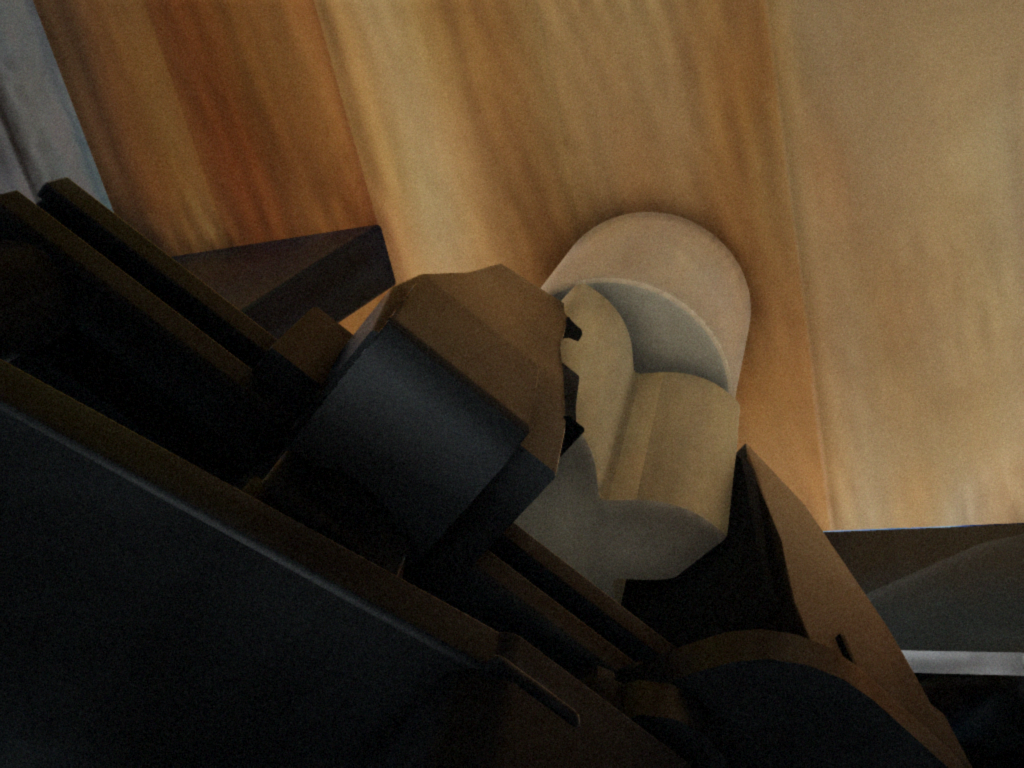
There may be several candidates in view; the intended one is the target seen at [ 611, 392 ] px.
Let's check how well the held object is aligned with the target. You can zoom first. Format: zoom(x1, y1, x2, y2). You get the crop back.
zoom(360, 140, 780, 560)
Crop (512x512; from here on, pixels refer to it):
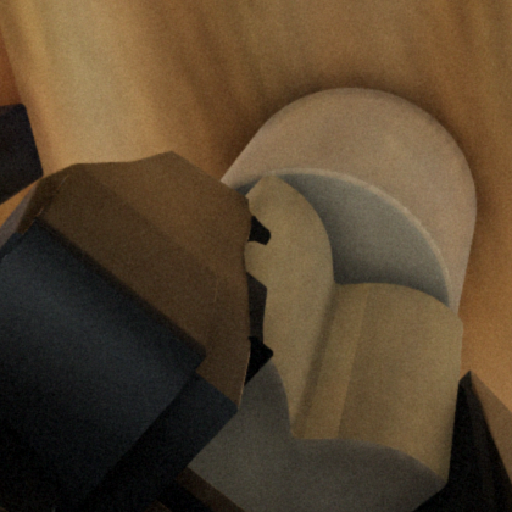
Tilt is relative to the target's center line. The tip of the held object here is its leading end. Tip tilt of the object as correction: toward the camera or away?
As correction, the tip should be tilted 3° away from the camera.
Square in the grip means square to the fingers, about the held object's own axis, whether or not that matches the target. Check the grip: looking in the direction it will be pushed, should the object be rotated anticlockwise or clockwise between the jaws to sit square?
It should be rotated clockwise between the jaws.
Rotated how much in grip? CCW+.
+2°
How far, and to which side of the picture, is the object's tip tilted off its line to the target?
4° to the left
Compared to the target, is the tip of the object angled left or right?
Left.
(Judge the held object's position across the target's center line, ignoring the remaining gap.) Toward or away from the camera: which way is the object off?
Away from the camera
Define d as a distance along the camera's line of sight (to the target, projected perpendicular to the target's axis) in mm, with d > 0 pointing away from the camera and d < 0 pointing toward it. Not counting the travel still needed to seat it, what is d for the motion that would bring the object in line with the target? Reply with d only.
-1.9
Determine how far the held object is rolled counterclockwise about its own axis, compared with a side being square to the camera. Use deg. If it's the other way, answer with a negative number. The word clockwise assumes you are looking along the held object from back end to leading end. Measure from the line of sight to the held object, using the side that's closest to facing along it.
-23
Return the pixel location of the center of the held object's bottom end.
(292, 328)
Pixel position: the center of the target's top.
(306, 307)
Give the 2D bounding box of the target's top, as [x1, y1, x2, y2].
[168, 168, 455, 432]
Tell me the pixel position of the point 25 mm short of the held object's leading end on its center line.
(242, 485)
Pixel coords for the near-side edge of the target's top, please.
(364, 181)
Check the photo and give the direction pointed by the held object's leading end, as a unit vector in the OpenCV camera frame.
[0.23, -0.49, 0.84]
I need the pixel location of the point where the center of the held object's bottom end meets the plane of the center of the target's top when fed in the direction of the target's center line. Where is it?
(295, 320)
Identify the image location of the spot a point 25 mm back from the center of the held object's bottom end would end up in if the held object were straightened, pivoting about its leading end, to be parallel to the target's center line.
(228, 464)
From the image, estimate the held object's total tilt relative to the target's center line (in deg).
5 degrees
